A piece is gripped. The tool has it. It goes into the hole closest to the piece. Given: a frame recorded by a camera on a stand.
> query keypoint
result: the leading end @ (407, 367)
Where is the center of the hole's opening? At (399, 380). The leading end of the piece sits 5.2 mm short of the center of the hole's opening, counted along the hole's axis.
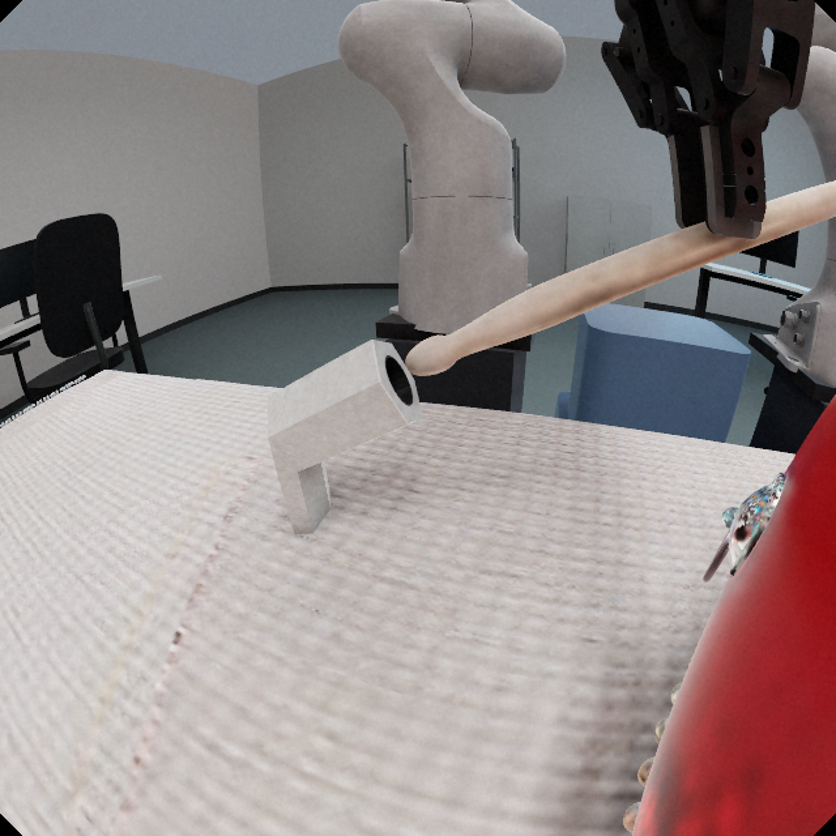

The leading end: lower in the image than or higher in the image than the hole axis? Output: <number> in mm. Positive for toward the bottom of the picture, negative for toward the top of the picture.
-3.0

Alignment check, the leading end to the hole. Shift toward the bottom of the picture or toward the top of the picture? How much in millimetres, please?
3.0 mm down

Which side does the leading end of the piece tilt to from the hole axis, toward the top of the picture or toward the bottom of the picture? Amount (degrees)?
1 degree up

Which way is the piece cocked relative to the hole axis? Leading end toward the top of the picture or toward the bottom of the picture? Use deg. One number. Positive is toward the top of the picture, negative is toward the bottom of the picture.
+1

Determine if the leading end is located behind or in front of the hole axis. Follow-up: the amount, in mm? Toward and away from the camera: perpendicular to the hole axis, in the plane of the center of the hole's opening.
1.2 mm in front

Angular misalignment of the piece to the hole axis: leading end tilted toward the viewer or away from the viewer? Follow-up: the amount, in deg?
1 degree toward

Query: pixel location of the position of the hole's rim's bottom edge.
(410, 404)

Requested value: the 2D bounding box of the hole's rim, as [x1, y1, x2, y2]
[385, 357, 412, 404]

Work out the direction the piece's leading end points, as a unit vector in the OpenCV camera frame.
[-0.89, 0.37, 0.28]

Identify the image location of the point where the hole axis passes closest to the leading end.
(411, 374)

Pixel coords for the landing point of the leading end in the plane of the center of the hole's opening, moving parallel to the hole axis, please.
(394, 373)
